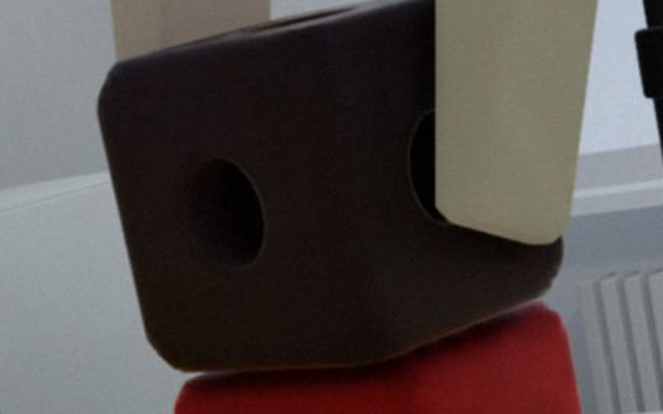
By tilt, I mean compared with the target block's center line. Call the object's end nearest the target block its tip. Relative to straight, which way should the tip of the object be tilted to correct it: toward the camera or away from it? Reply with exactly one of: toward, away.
toward
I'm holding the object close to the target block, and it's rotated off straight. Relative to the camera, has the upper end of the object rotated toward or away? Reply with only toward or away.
toward
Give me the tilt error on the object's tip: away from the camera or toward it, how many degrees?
Away from the camera, 2°
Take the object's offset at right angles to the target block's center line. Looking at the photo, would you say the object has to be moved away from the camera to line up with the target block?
Yes
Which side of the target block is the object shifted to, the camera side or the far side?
The camera side, 4 mm.
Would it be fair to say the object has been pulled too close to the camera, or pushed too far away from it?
pulled
